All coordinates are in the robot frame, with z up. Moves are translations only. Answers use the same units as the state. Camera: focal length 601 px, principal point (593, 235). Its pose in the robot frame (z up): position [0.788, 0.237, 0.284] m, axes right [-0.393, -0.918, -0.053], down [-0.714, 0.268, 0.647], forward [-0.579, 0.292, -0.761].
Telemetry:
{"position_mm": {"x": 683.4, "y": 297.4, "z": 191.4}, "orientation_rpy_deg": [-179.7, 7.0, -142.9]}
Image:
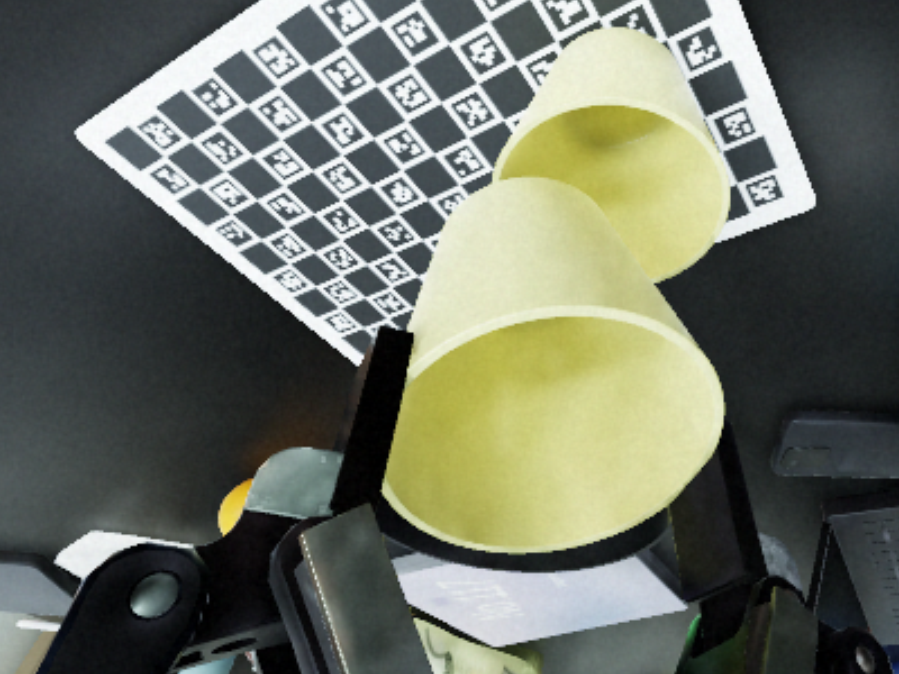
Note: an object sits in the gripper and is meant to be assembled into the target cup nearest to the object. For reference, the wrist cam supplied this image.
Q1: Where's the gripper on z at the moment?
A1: 191.4 mm
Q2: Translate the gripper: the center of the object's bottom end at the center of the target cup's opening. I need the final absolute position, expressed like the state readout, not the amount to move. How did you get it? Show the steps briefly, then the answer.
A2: Now at {"x": 683.4, "y": 297.4, "z": 191.4}
Move by {"x": 2.3, "y": -30.3, "z": -8.9}
x: 683.4 + 2.3 = 685.7
y: 297.4 - 30.3 = 267.1
z: 191.4 - 8.9 = 182.5
Answer: {"x": 685.7, "y": 267.1, "z": 182.5}
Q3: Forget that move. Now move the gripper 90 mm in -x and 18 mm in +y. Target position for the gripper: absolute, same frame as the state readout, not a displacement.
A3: {"x": 593.4, "y": 315.4, "z": 191.4}
